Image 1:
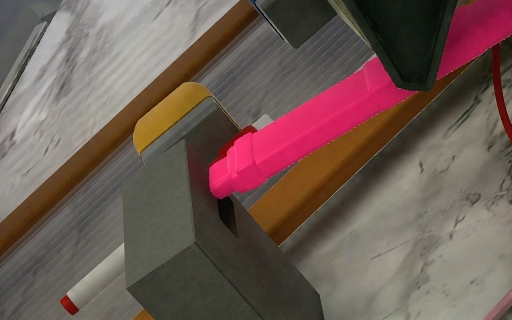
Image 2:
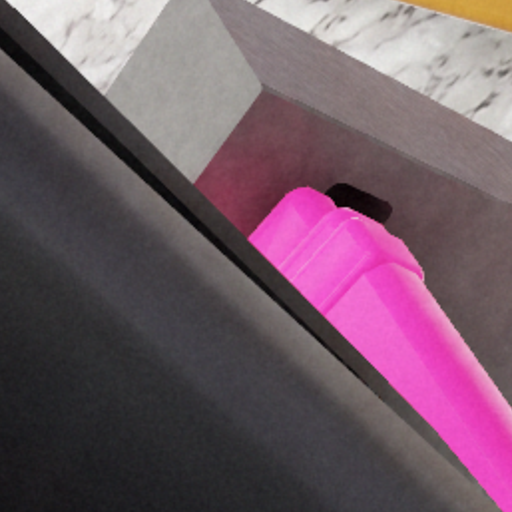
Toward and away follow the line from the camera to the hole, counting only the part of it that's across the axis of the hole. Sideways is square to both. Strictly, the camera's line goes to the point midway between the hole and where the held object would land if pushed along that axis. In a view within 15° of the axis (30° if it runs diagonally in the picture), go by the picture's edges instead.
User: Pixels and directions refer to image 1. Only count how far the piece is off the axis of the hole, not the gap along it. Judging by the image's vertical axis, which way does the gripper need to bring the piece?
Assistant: Down

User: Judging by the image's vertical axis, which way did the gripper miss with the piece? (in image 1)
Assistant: Up

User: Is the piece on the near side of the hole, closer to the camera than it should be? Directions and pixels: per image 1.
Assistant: Yes

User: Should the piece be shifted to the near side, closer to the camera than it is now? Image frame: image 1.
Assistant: No

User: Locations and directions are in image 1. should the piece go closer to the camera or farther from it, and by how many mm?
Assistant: farther from the camera, 1.2 mm

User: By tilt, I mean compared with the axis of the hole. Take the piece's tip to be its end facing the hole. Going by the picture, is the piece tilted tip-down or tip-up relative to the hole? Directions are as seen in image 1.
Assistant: tip-up
